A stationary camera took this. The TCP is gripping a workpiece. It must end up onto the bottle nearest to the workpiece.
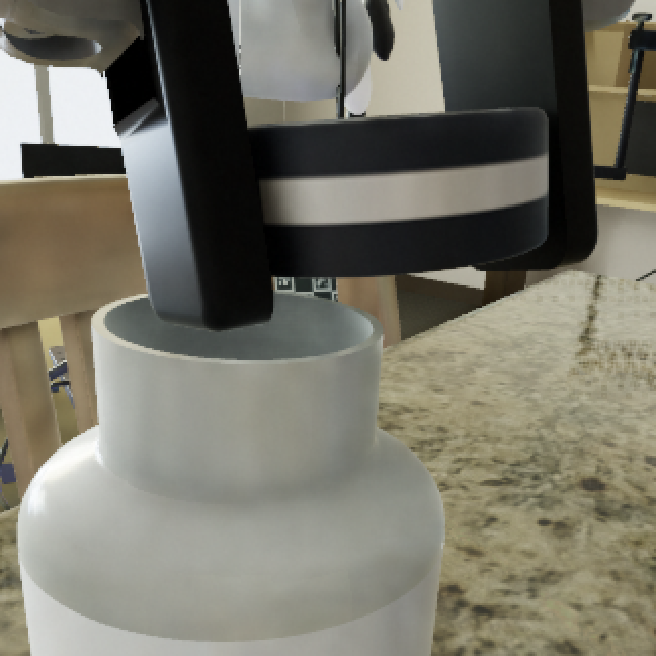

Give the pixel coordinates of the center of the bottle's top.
(242, 320)
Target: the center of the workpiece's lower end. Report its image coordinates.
(381, 246)
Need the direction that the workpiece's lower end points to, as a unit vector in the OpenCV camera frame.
[0.06, 0.92, 0.39]
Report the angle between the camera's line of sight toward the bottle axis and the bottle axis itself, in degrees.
75
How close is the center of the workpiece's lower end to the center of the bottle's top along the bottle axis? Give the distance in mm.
7.5 mm
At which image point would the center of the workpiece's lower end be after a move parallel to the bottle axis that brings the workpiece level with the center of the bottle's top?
(377, 306)
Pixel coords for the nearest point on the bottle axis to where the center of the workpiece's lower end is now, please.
(242, 252)
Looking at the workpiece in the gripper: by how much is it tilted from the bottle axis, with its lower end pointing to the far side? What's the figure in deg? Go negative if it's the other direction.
-1
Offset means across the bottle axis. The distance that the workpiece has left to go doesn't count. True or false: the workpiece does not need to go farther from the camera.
True
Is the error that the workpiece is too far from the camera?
Yes
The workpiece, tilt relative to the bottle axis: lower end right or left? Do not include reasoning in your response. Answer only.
Right
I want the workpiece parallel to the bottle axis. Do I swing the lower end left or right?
Left
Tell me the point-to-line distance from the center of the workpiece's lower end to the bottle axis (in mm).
18.5
